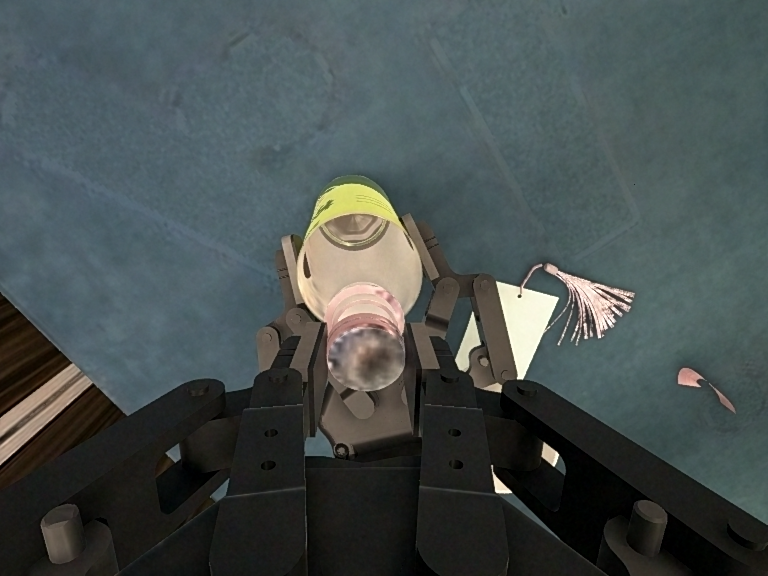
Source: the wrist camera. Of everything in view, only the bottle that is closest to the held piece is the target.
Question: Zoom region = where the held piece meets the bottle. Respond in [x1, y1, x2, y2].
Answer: [290, 280, 430, 420]
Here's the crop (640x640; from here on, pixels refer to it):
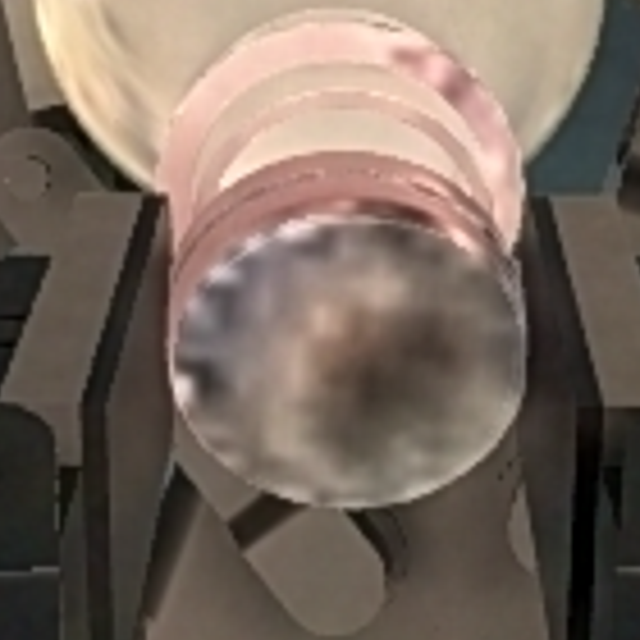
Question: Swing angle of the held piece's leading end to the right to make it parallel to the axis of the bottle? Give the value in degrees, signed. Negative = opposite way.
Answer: 0
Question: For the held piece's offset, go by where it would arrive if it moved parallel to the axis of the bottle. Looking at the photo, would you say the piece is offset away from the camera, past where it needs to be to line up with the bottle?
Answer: Yes
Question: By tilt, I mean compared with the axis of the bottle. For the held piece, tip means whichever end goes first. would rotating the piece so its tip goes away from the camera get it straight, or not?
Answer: yes
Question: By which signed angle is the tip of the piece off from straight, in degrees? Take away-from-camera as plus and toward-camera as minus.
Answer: -5°
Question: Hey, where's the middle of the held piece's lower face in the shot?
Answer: (344, 307)
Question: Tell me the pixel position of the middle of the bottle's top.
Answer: (343, 233)
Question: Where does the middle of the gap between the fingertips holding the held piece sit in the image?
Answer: (345, 345)
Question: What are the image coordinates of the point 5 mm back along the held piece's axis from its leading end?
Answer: (343, 341)
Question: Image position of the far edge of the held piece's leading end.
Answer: (338, 454)
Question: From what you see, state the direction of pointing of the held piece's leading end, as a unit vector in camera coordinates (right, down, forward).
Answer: [-0.03, -0.41, 0.91]
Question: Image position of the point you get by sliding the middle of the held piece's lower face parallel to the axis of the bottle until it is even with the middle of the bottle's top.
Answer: (345, 276)
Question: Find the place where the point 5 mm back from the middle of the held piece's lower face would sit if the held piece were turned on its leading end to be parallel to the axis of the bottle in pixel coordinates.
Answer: (343, 336)
